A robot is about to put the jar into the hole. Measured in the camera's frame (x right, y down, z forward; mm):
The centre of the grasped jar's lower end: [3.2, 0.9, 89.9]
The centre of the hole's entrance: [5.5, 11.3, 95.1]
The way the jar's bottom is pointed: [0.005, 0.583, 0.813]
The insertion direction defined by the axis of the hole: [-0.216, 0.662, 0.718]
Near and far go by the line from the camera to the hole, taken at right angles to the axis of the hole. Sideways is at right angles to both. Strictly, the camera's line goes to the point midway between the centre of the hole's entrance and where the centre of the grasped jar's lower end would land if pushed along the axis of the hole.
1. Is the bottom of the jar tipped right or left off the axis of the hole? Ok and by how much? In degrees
right, 9.7 deg
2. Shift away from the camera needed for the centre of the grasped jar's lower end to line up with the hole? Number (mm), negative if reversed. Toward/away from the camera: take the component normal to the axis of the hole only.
-2
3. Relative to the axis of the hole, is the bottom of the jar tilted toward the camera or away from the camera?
away
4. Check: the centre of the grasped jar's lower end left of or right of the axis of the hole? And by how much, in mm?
left, 6 mm
